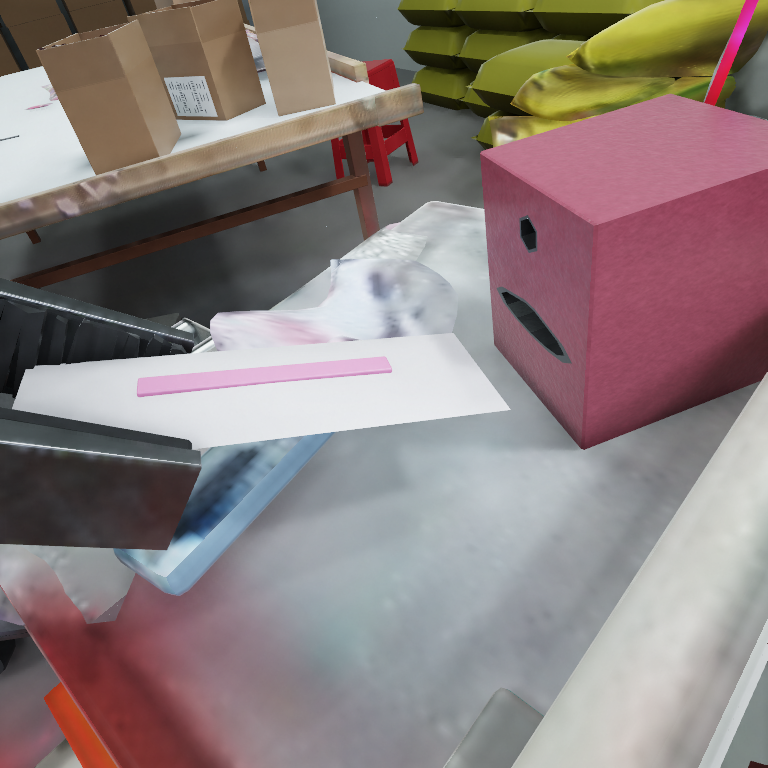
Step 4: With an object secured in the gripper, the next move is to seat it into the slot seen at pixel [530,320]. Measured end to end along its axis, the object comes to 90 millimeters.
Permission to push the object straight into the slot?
Not yet. Tilt the object's tail end 12.9 degrees down in the image and 10.2 degrees farther from the camera, pivoting on its leading end. Move the object 6 mm up in the image and 11 mm farther from the camera. Then guide it straight in.
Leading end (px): (479, 367)
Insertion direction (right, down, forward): [0.94, -0.33, 0.12]
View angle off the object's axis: 63.9 degrees
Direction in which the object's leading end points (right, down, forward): [0.95, -0.10, 0.28]
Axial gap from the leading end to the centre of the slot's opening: 19 mm
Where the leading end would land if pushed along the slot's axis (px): (557, 340)
